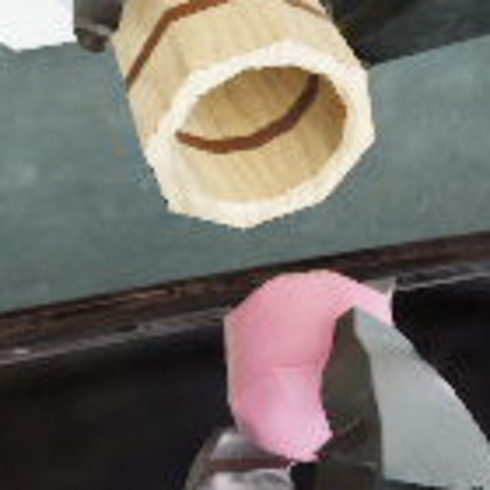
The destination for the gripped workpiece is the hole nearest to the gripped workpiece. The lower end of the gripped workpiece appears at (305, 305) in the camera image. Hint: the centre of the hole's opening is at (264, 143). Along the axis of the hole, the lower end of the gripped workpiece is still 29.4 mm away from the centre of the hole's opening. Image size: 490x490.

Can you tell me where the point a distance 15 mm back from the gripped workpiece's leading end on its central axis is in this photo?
(314, 379)
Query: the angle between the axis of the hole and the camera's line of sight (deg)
44°
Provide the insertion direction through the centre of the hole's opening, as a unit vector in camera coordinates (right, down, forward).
[-0.28, -0.80, 0.53]
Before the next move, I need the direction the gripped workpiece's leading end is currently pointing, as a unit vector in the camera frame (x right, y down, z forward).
[-0.07, -0.83, 0.55]
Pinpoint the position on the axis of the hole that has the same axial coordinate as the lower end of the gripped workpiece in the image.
(315, 259)
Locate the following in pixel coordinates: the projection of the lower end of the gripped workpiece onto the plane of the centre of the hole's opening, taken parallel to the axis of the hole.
(259, 190)
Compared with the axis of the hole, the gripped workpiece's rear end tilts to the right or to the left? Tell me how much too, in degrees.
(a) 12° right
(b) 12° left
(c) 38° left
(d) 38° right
b
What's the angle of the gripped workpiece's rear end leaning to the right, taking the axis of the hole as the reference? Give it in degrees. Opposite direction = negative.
-12
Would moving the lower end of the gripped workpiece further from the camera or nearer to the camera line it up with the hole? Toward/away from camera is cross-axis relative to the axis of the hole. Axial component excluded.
nearer
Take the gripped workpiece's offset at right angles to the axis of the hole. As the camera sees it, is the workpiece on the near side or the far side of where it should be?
the far side
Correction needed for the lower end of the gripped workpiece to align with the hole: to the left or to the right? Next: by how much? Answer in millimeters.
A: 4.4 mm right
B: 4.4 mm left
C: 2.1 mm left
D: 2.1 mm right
A
